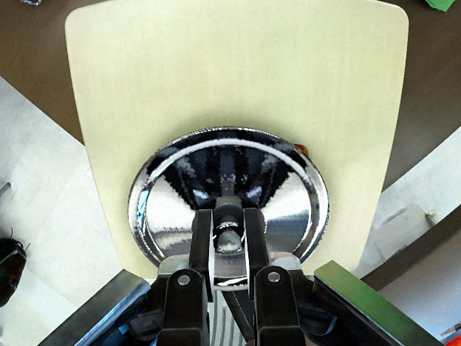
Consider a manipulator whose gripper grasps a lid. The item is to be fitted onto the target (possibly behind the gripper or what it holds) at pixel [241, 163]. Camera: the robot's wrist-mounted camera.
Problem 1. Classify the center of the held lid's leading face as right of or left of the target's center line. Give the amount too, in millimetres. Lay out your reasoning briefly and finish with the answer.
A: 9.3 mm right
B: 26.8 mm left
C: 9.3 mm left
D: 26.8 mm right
Leading end at [222, 218], target at [241, 163]
Gap along the axis ≈ 4.4 mm
Pushed straight on, it lands at [223, 213]
Its miss has a component of 19.8 px left
Scale that way ≈ 2.13 px/mm
Offset = 19.8 / 2.13 = 9.3 mm
Answer: C
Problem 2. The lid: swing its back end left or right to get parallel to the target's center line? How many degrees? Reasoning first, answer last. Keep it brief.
Leading end at [222, 218]
10 mm back along its center line: [223, 232]
If it were straight, that would be at [222, 231]
The difference has a component of 0.4 px right
At about 2.2 px/mm, that's 0.4 / 2.2 = 0.2 mm
Its back end leans asin(0.2 / 10) = 1° that way, so its leading end points left
Answer: left, 1°
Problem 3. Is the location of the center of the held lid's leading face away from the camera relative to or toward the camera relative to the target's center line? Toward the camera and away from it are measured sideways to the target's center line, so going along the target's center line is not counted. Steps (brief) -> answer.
Leading end at [222, 218], target at [241, 163]
Gap along the axis ≈ 4.4 mm
Pushed straight on, it lands at [223, 213]
Its miss has a component of 49.9 px away from the camera
Scale that way ≈ 1.84 px/mm
Offset = 49.9 / 1.84 = 27.1 mm
Answer: away
